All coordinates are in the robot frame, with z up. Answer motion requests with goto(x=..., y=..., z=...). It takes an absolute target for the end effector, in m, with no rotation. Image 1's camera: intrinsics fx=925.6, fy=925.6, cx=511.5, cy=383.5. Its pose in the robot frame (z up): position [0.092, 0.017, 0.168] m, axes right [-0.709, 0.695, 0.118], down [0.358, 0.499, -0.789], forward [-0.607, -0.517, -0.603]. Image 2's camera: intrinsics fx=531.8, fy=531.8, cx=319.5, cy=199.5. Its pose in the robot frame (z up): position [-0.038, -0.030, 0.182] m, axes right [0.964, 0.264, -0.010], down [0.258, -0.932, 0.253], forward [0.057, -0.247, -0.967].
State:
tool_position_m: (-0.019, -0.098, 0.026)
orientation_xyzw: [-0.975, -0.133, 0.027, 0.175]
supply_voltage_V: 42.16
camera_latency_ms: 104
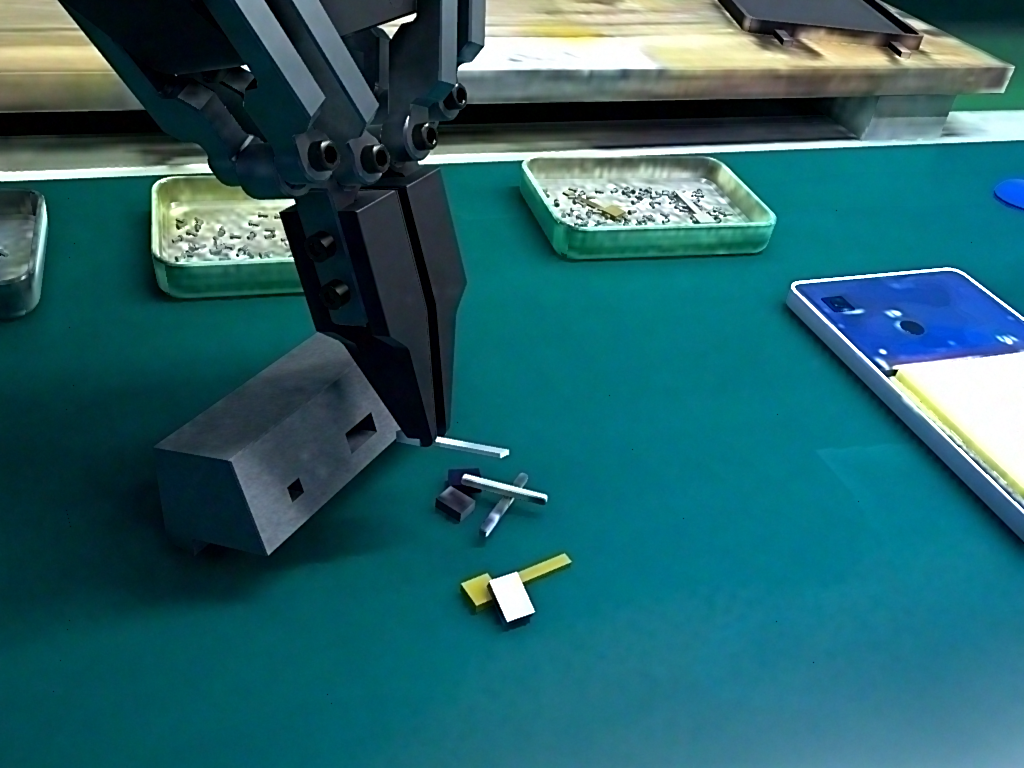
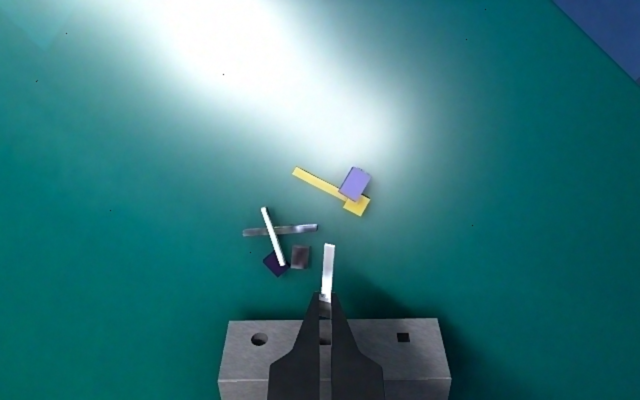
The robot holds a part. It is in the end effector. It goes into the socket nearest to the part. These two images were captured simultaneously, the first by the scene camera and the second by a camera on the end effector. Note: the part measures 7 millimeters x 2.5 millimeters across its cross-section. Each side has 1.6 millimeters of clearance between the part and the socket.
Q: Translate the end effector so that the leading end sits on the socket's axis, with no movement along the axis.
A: goto(x=-0.017, y=-0.097, z=0.026)
